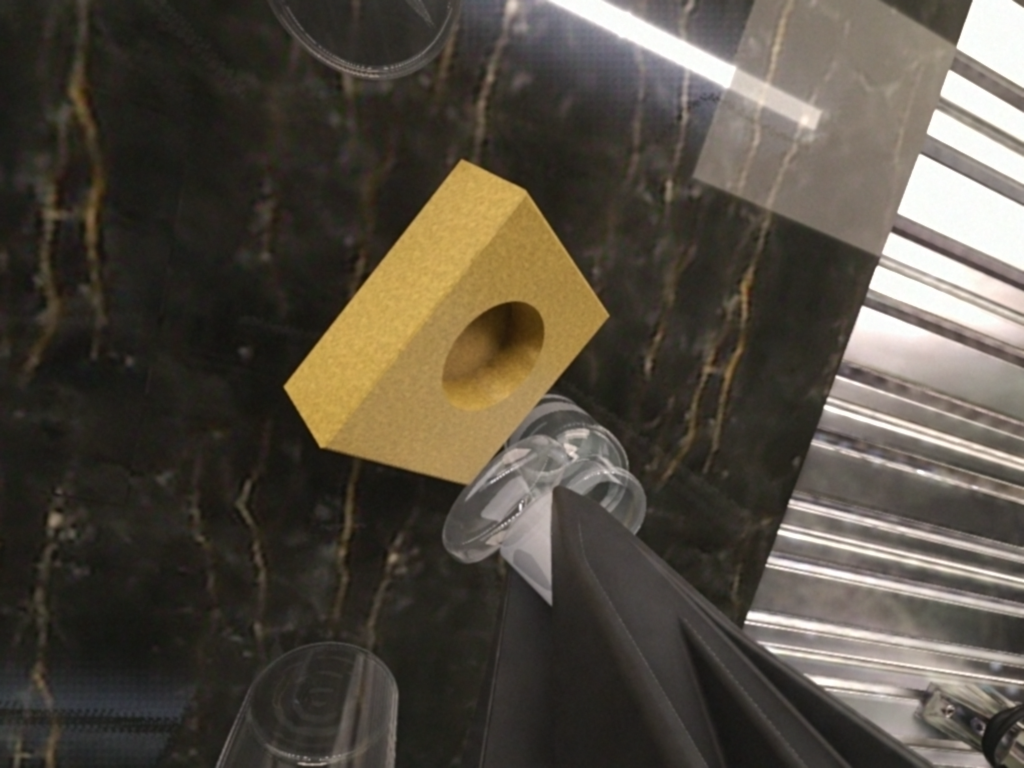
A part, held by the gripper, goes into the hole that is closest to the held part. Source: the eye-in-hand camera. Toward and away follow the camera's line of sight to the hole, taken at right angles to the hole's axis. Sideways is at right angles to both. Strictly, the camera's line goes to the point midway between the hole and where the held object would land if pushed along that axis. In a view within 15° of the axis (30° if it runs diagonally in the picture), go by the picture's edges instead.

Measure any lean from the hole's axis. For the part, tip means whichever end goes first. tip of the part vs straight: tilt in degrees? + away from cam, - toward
-6°

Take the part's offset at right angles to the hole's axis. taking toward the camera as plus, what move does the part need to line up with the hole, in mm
-7.3 mm

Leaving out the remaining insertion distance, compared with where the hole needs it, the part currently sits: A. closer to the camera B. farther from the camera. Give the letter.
A

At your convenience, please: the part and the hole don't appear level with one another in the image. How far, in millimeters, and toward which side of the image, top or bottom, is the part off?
Toward the bottom, 25.6 mm

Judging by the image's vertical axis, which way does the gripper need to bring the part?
Up

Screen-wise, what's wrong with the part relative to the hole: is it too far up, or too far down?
It's too far down on the screen.
